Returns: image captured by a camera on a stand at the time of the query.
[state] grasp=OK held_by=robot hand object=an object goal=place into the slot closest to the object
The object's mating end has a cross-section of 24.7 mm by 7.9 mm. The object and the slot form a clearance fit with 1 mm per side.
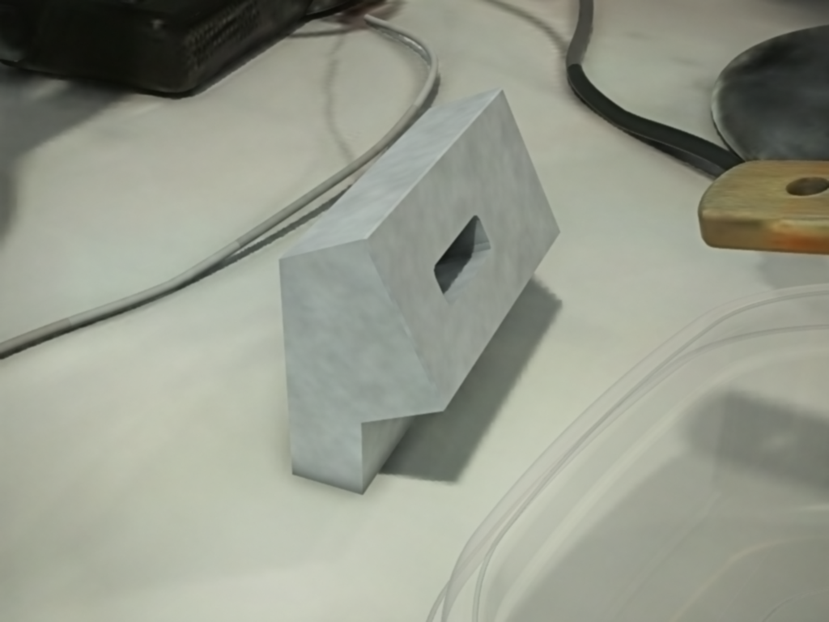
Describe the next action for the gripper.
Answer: Tilt the object's tail end 14° toward the top of the picture and 5° to the far side, pivoting on its leading end. Move the object 0.8 mm toward the bottom of the picture and 4.1 mm to the far side. Then slide it straight in.
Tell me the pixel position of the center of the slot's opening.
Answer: [463, 259]
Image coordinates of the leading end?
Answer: [709, 201]
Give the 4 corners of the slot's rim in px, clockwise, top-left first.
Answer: [476, 212], [493, 250], [450, 309], [431, 269]
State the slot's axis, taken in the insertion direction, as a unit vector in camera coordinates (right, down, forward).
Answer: [-0.83, 0.16, 0.53]
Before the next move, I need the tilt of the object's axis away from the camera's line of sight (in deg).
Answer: 68
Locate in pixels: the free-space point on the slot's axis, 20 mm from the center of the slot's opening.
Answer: [544, 241]
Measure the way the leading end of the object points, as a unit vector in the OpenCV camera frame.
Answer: [-0.81, -0.10, 0.58]
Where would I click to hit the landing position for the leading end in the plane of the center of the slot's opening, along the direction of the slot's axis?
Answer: [453, 257]
